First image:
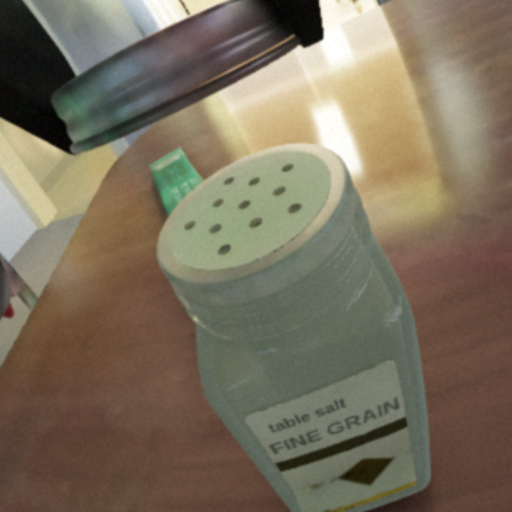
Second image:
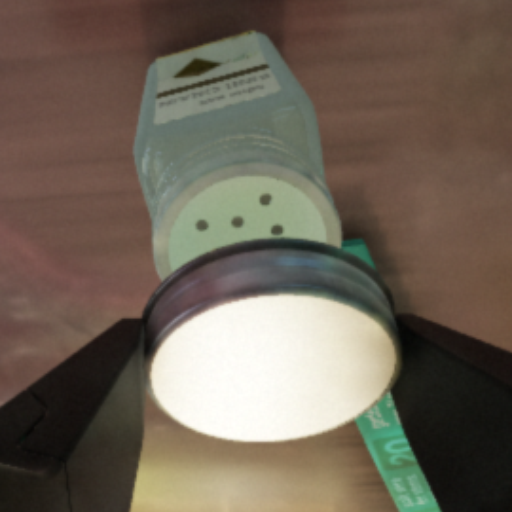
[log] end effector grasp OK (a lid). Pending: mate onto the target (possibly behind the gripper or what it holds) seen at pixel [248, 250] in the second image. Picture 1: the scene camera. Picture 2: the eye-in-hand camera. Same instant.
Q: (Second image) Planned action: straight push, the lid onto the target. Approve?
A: No. Tilt the lid's tail end 3° right and 12° to the near side, pivoting on its leading end. Move the lid 4.2 mm to the near side. Then guide it straight on.
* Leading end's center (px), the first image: [188, 95]
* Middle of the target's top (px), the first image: [245, 204]
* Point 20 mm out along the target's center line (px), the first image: [194, 111]
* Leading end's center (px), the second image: [264, 330]
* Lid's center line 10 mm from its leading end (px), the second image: [270, 375]
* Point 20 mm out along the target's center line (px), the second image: [259, 306]
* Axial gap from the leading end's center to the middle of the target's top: 21.7 mm
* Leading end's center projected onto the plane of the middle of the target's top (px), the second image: [252, 267]
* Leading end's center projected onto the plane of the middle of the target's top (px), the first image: [243, 193]
